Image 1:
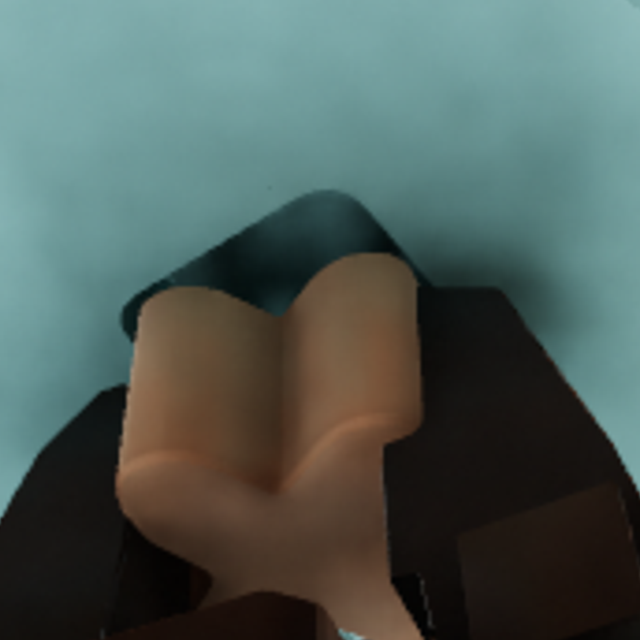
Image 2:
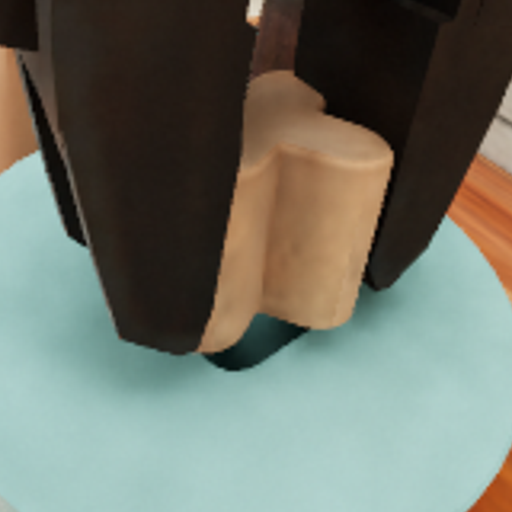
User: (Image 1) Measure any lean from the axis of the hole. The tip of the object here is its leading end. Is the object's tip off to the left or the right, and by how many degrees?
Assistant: The right, 2°
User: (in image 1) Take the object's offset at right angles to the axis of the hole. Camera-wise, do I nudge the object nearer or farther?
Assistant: nearer
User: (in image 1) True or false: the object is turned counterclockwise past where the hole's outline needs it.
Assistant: False
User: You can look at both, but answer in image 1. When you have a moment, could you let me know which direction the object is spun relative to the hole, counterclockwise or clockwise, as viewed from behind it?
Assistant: Clockwise
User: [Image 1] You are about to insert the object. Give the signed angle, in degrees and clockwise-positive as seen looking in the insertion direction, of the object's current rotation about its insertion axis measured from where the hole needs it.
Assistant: +23°
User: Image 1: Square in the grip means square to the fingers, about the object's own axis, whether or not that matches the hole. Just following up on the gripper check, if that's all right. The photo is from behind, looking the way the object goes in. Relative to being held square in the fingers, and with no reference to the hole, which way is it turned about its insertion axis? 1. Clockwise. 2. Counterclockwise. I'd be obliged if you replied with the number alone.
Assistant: 1
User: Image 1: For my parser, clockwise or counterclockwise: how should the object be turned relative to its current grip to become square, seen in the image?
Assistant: counterclockwise
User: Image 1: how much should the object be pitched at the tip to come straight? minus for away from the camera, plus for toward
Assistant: +5°
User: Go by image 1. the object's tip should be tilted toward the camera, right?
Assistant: yes
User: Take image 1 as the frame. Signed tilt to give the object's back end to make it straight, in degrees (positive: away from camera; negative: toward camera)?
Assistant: +5°
